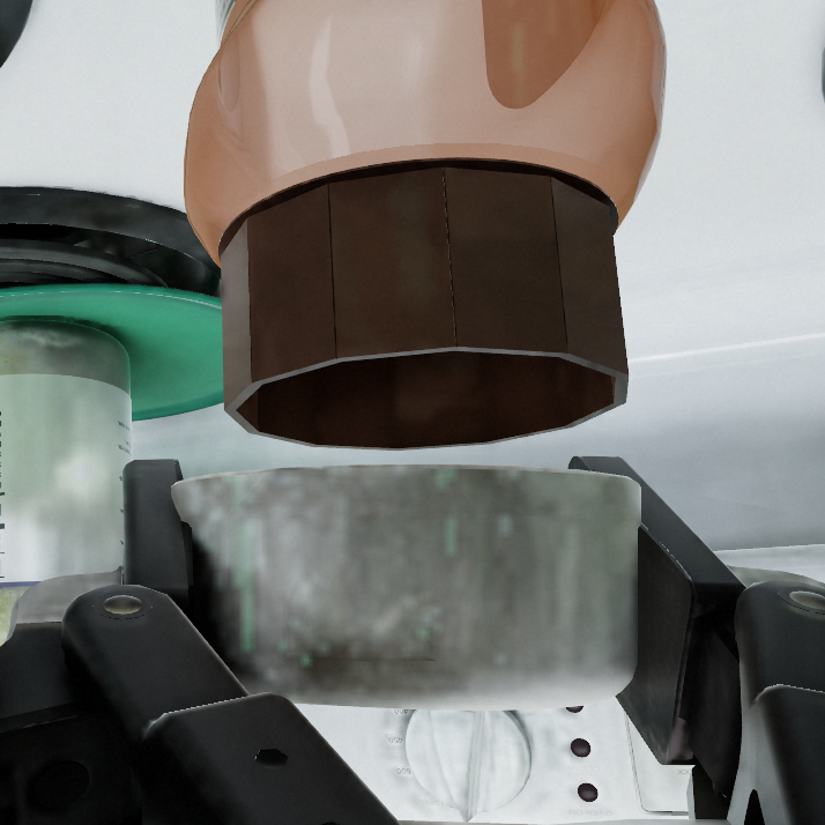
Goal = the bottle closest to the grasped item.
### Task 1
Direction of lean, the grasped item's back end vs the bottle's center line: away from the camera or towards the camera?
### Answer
Away
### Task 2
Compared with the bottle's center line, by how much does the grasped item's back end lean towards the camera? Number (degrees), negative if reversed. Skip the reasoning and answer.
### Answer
-6
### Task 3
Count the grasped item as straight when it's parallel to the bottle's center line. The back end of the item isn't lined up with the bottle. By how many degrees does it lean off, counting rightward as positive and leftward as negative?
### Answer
-2°
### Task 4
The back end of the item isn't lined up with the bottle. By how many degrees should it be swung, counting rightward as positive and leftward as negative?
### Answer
+2°
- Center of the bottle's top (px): (423, 407)
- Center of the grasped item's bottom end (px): (396, 486)
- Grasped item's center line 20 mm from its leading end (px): (400, 656)
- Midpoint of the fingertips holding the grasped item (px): (364, 511)
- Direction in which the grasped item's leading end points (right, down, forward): [0.01, -0.99, 0.16]
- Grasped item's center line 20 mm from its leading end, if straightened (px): (405, 656)
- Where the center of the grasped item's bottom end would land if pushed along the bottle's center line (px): (392, 409)
